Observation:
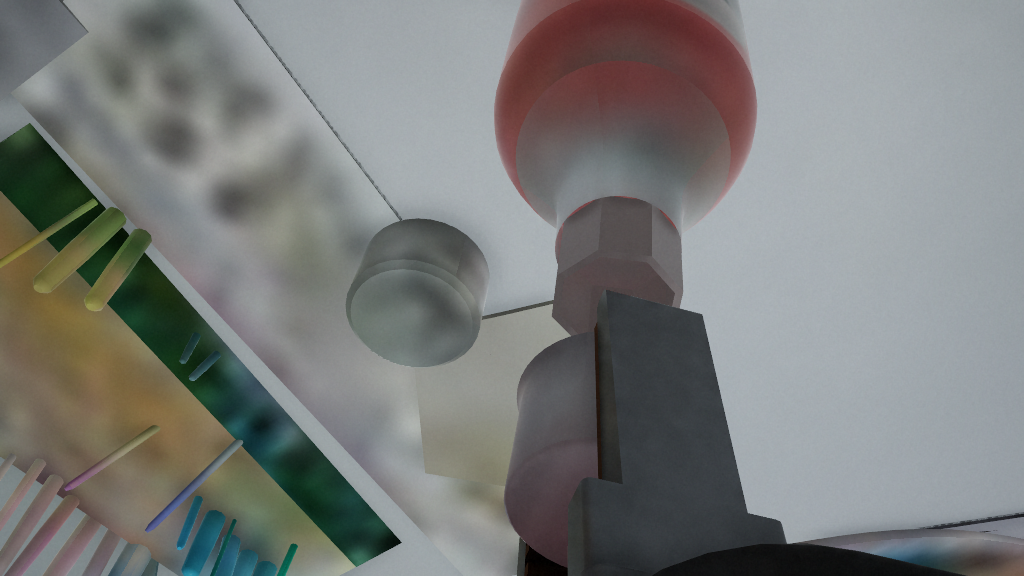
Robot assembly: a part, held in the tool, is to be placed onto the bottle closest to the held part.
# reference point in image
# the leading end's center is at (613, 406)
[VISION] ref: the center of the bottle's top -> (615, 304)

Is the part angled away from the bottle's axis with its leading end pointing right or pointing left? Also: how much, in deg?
right, 1.2°
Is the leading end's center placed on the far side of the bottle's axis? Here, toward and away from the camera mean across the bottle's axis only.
yes
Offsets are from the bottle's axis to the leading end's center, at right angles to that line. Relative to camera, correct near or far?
Near
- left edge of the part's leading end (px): (516, 399)
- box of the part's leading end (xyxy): [516, 331, 712, 473]
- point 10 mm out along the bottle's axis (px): (614, 339)
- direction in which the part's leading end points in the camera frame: [0.14, -0.59, 0.79]
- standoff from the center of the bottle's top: 25.0 mm
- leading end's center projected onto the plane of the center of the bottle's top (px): (617, 311)
